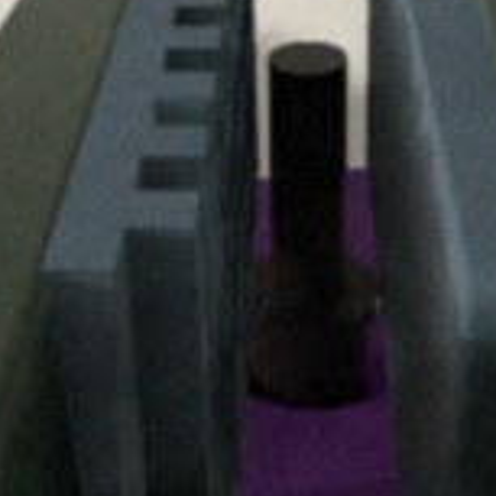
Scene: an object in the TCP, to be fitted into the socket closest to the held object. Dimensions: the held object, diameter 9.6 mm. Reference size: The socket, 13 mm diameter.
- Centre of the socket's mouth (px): (310, 352)
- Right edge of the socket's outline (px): (404, 354)
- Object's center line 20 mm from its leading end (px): (307, 100)
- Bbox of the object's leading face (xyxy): [249, 323, 368, 399]

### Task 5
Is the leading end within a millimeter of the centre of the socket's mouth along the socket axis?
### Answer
Yes
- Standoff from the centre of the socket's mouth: 0.001 m
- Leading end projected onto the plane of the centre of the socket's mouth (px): (309, 365)
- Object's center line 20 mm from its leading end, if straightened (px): (310, 93)
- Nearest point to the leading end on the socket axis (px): (310, 346)

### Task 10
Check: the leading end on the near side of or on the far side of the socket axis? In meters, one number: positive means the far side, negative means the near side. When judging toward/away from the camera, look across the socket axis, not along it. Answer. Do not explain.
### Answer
-0.002

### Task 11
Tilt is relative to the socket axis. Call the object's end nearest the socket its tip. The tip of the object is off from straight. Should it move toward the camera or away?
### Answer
toward

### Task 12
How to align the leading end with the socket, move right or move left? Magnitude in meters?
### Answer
0.000 m
